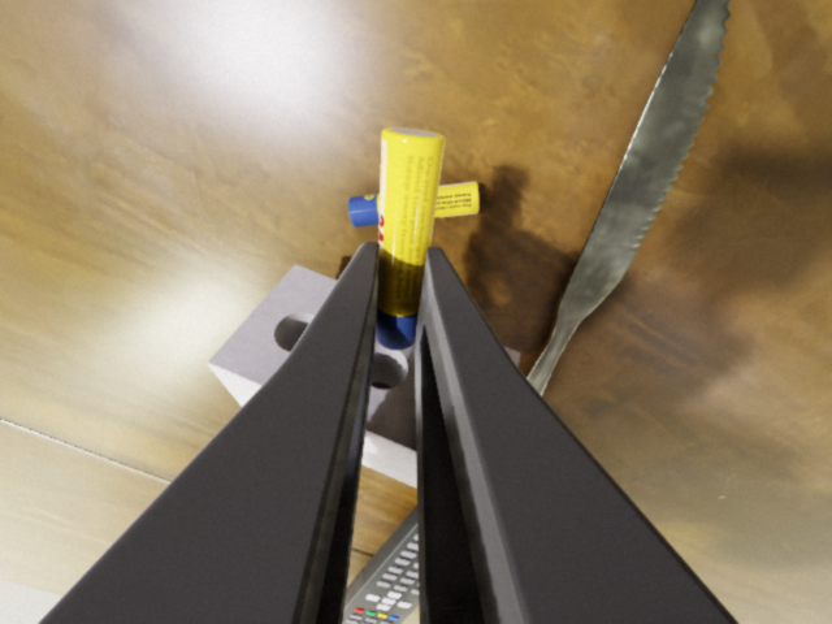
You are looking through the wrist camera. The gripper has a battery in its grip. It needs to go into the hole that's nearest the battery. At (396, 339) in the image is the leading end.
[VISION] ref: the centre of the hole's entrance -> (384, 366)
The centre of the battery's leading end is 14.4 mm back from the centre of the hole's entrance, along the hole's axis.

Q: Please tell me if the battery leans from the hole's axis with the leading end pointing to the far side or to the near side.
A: Near side
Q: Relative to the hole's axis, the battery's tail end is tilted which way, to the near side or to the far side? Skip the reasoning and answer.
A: Far side
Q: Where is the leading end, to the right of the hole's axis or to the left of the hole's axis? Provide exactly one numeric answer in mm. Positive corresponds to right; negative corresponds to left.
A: 2
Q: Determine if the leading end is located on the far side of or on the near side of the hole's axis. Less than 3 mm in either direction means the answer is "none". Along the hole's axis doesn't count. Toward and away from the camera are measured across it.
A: none
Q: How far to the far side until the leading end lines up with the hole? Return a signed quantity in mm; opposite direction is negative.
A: 0
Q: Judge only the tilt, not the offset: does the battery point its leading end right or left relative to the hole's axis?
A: Right
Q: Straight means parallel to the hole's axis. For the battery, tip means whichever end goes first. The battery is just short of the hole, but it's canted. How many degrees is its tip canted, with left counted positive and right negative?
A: -5°
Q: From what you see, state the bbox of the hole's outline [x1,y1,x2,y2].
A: [359, 345, 407, 389]
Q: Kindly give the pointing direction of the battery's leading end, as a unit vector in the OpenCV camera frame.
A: [-0.10, 0.80, 0.59]
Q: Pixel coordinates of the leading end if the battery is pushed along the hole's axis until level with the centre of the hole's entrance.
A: (390, 365)
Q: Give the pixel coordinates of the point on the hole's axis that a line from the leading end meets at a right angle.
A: (389, 339)
